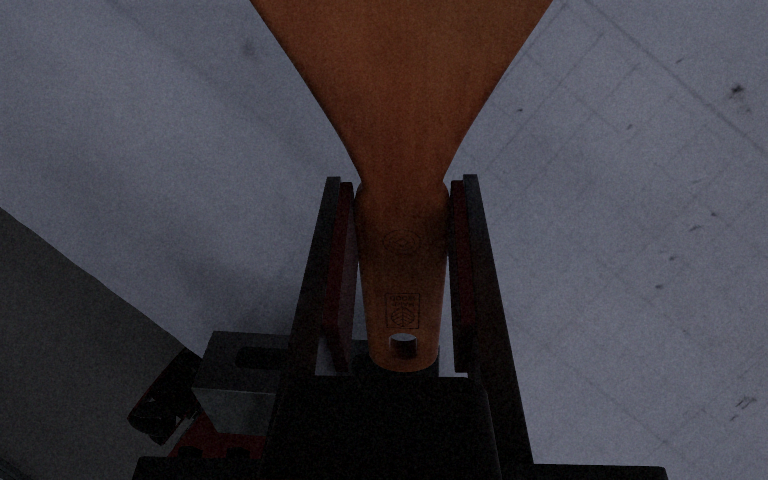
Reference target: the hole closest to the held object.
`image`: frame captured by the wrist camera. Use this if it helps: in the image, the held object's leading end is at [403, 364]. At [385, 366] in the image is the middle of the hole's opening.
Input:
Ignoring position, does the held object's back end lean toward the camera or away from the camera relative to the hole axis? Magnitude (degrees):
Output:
4° toward
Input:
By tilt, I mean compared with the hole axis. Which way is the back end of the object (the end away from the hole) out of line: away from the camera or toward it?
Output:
Toward it
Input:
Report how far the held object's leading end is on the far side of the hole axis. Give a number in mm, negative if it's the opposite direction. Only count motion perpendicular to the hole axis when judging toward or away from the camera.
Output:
-0.3
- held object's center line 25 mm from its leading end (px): [403, 331]
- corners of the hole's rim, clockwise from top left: [353, 353], [420, 357], [418, 380], [350, 375]
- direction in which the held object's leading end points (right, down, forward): [0.03, 0.65, 0.76]
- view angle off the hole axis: 30°
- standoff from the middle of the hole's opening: 1.6 mm
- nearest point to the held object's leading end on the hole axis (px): [385, 364]
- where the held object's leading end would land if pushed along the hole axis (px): [403, 366]
